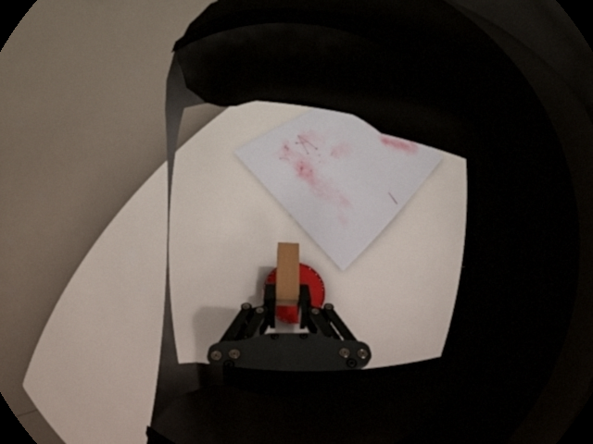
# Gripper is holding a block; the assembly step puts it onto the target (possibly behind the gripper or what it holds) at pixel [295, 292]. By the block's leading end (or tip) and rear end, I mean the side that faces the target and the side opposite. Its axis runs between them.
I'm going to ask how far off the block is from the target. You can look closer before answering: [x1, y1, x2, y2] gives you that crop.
[220, 190, 390, 360]
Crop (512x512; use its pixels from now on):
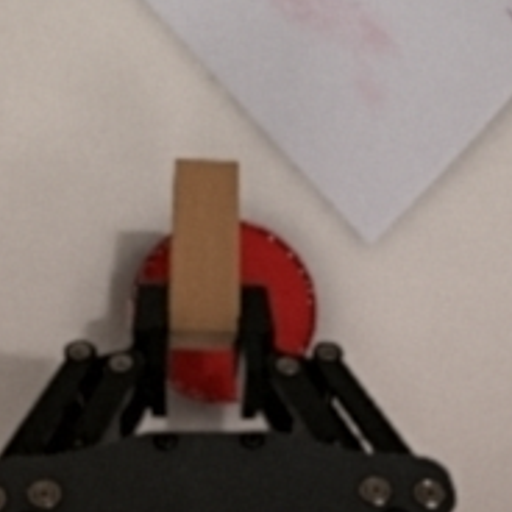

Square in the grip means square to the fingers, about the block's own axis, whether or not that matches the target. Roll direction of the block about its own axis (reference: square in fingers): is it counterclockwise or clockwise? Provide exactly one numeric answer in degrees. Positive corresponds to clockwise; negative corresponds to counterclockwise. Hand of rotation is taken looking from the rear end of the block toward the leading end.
+1

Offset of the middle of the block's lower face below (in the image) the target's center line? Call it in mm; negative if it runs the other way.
-8.0

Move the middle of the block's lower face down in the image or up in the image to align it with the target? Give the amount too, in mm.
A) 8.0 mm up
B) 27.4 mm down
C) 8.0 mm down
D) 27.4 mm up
C

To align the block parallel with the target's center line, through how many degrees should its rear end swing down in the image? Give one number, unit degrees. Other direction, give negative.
+8

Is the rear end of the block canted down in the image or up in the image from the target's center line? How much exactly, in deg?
up, 8°

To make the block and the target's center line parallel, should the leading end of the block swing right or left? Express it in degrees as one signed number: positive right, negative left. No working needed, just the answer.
-5

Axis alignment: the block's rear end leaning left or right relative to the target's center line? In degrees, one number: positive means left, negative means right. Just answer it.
+5
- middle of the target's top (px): (227, 309)
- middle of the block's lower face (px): (200, 272)
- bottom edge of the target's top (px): (227, 403)
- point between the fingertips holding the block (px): (201, 296)
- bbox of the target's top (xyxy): [132, 217, 318, 401]
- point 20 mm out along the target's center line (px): (238, 305)
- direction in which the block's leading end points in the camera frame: [-0.09, 0.48, 0.87]

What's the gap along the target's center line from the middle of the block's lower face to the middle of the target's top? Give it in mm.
Unclear when looking along the axis: roughly 28 to 53 mm. A side view would help.
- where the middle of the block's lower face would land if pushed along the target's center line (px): (185, 284)
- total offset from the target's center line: 16.3 mm
